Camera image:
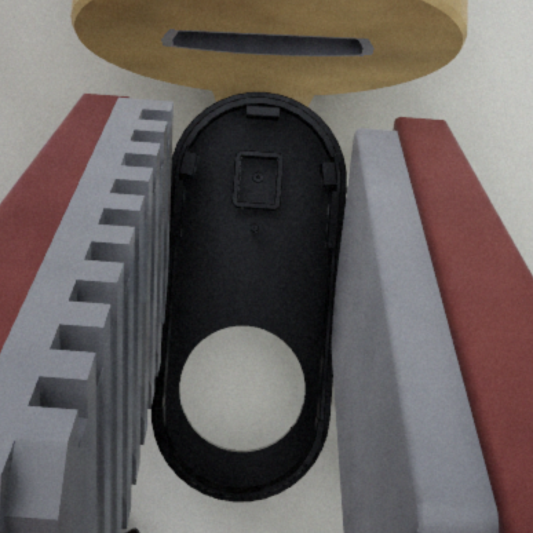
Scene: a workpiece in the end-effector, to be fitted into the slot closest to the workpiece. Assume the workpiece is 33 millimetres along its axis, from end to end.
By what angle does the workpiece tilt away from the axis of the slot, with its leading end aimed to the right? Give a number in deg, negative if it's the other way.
2
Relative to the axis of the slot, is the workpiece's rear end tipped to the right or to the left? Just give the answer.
left
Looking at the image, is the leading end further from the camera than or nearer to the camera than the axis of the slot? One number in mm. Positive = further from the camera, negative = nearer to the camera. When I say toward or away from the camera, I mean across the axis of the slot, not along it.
-1.6
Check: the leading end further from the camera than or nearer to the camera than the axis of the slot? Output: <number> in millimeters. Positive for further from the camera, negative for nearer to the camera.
-1.6
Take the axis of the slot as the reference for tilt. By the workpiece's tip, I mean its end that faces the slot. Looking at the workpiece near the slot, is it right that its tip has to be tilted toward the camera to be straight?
No
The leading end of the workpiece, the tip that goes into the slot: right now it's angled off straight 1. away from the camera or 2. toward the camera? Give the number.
2
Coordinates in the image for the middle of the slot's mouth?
[267, 44]
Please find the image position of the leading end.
[264, 91]
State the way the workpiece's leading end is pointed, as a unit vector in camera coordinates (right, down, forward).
[0.08, -1.00, 0.02]
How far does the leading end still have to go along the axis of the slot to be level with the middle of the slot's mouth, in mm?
4.4 mm
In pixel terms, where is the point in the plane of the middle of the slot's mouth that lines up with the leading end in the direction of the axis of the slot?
[267, 38]
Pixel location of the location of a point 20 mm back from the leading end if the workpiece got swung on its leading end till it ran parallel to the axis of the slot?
[253, 343]
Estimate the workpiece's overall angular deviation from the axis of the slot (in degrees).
6°
